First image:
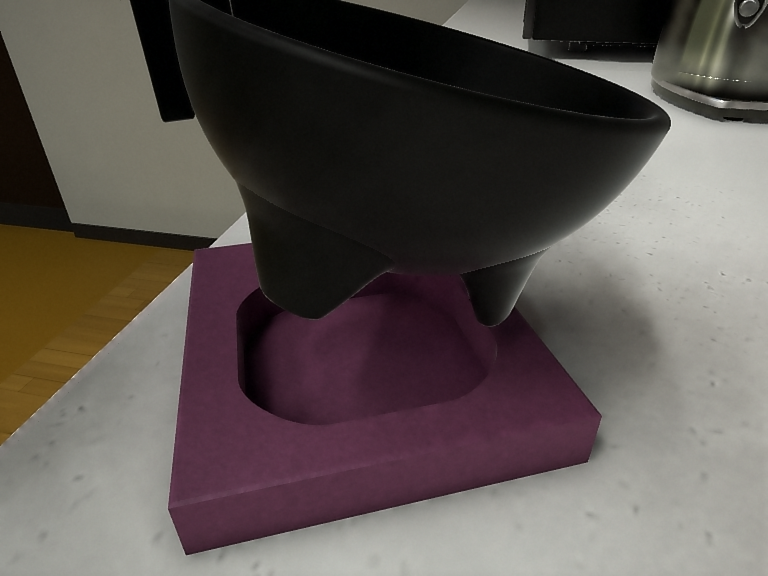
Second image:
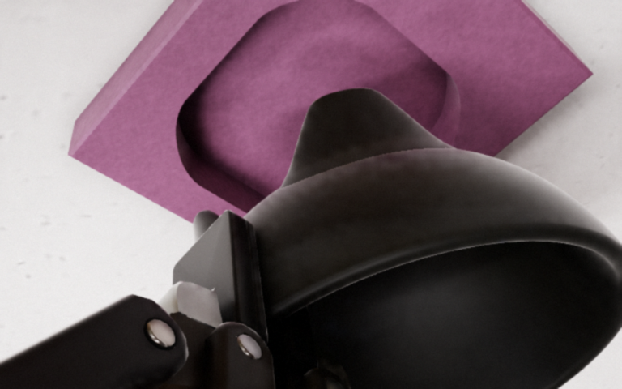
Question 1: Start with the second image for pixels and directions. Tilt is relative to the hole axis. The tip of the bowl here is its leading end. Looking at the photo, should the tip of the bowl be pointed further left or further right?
It should be pointed further right.
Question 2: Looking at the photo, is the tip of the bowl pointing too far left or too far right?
It's pointing too far left.
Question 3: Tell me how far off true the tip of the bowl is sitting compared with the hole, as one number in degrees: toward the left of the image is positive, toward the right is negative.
6°
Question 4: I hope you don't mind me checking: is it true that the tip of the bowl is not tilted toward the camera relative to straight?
No
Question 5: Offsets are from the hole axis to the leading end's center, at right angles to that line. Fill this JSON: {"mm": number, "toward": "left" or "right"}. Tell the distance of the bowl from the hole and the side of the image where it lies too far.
{"mm": 0.8, "toward": "right"}
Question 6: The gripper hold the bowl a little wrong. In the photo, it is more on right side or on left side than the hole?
Right side
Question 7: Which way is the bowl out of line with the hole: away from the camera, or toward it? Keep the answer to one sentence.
It is out of line away from the camera.
